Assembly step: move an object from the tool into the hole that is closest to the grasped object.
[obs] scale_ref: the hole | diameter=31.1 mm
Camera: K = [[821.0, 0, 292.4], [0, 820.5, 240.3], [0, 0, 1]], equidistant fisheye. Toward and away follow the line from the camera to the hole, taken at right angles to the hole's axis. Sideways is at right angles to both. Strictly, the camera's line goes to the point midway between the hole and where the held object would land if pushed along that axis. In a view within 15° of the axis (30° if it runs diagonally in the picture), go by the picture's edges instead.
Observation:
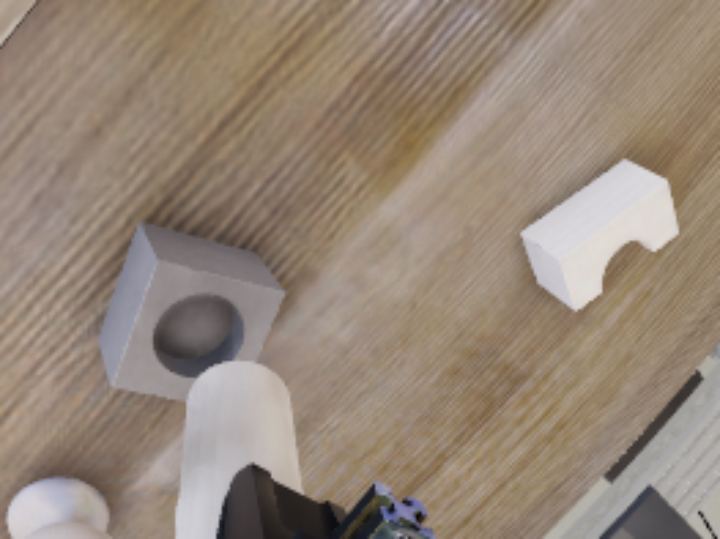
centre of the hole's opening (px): (199, 336)
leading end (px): (238, 406)
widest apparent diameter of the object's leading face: 103 px
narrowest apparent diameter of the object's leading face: 88 px
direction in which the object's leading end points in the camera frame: [-0.07, -0.33, 0.94]
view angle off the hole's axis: 31.6°
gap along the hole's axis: 38.3 mm
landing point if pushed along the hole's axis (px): (206, 343)
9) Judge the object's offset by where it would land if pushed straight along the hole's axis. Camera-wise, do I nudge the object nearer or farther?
nearer
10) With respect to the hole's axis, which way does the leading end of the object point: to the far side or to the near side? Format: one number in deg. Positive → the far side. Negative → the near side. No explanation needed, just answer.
8.9
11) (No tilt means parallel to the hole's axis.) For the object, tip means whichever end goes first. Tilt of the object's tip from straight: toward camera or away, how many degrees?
Away, 8.9°
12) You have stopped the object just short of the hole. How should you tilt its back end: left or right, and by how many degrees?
Right, 13.1°
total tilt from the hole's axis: 15.8°
